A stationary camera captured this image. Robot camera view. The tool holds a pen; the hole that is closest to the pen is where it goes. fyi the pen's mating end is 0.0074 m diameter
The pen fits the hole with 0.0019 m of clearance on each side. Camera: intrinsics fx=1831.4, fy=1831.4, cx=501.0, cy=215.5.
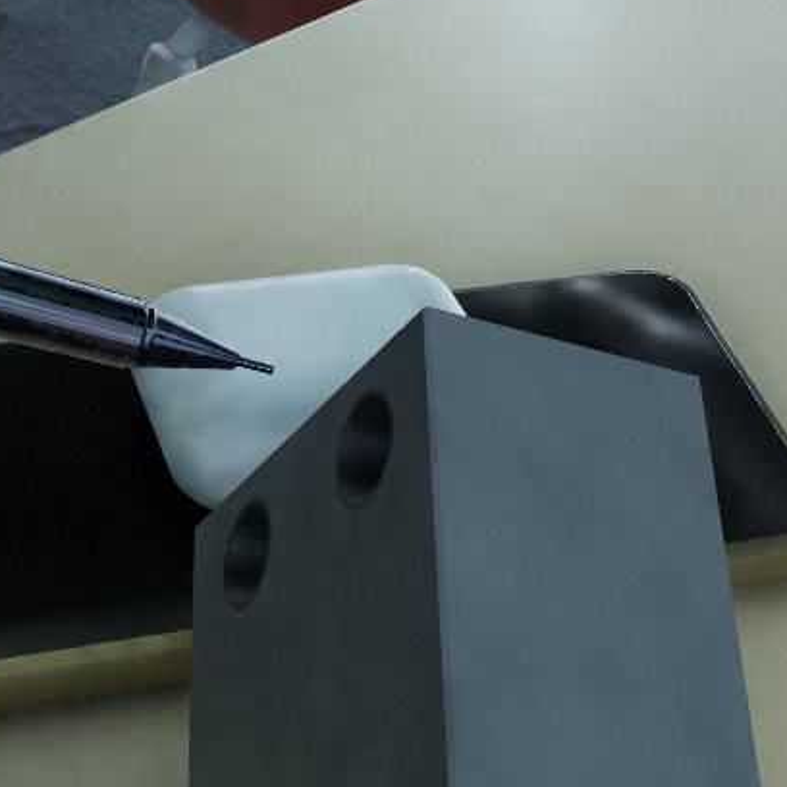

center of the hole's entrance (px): (364, 448)
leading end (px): (272, 369)
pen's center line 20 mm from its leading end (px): (89, 322)
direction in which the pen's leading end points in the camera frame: [0.83, 0.27, 0.48]
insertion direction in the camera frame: [0.85, 0.25, 0.47]
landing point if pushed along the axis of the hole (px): (349, 387)
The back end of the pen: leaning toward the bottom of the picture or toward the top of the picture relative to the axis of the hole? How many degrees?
up, 1.3 deg
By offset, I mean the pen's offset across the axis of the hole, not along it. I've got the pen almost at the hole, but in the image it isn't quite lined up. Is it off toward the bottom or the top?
top
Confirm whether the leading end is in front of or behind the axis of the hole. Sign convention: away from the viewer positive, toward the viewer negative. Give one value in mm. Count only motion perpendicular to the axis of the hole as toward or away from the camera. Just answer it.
7
